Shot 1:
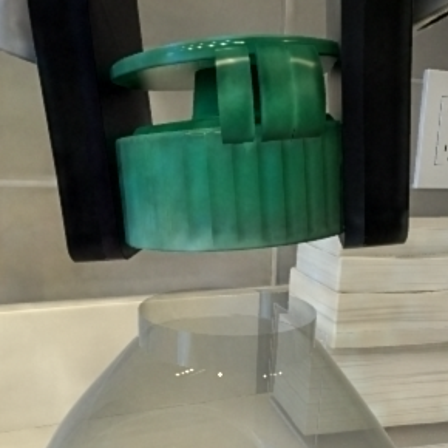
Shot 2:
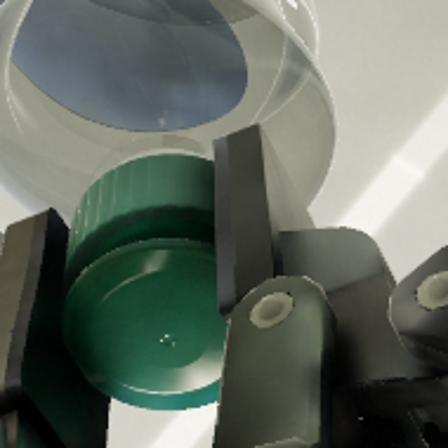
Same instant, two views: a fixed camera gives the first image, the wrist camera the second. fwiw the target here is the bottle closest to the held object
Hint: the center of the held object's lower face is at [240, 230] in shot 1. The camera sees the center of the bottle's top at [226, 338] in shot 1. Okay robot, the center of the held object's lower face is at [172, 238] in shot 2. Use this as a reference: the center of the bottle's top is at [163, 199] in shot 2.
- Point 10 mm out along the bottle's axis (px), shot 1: [228, 264]
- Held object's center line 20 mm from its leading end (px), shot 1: [228, 67]
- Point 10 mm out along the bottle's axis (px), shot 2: [167, 234]
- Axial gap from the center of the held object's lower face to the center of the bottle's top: 14.3 mm
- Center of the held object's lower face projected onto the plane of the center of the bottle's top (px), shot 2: [166, 188]
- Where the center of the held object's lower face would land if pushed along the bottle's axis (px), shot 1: [237, 335]
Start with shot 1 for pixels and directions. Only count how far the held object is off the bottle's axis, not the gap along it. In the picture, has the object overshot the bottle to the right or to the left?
It has overshot to the right.
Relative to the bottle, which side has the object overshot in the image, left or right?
Right
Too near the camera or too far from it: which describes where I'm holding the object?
Too far from it.
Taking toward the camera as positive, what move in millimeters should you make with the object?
1.5 mm
